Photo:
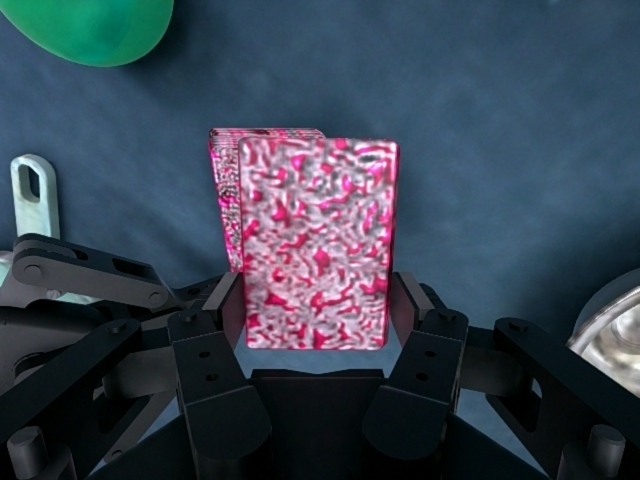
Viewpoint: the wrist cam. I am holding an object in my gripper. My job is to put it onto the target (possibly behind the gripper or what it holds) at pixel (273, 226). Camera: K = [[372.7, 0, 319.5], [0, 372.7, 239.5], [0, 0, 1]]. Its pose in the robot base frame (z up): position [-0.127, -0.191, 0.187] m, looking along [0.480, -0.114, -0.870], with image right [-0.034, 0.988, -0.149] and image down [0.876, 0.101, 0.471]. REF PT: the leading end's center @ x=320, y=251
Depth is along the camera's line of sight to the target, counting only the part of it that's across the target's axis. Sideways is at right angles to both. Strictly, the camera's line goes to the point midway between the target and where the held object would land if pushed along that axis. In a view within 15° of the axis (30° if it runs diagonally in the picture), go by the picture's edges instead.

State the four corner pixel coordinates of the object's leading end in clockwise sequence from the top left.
x=242, y=140, x=400, y=141, x=387, y=346, x=253, y=345
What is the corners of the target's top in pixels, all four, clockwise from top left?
x=208, y=143, x=325, y=144, x=328, y=296, x=232, y=289
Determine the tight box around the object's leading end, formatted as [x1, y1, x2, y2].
[242, 140, 400, 346]
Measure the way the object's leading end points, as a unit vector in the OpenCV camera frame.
[0.00, -0.28, 0.96]
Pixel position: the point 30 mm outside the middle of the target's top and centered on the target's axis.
x=257, y=253
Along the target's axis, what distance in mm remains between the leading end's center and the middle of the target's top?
46.1 mm
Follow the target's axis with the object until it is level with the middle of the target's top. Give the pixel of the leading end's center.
x=333, y=207
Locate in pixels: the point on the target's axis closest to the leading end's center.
x=246, y=272
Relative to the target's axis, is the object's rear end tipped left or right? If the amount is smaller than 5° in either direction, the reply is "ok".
ok
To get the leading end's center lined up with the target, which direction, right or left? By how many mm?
left, 25.1 mm
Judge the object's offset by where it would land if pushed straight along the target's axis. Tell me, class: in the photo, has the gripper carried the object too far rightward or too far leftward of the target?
It has carried it too far rightward.
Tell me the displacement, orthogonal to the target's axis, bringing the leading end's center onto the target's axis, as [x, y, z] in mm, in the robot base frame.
[14.6, -32.6, 0.0]
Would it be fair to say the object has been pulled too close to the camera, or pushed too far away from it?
pulled
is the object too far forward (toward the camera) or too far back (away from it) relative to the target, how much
too far forward, 25.4 mm
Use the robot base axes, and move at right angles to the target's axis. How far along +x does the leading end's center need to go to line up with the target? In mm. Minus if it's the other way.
14.6
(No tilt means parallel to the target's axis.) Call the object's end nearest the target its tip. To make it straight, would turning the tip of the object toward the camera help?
Yes
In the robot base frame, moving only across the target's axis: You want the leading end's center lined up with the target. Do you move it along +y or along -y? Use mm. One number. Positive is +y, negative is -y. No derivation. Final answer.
-32.6
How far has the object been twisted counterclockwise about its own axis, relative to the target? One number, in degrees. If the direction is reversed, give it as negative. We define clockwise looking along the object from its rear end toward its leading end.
-1
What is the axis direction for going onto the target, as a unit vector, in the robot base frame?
[0.00, 0.00, -1.00]
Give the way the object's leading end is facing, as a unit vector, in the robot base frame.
[0.22, -0.14, -0.97]
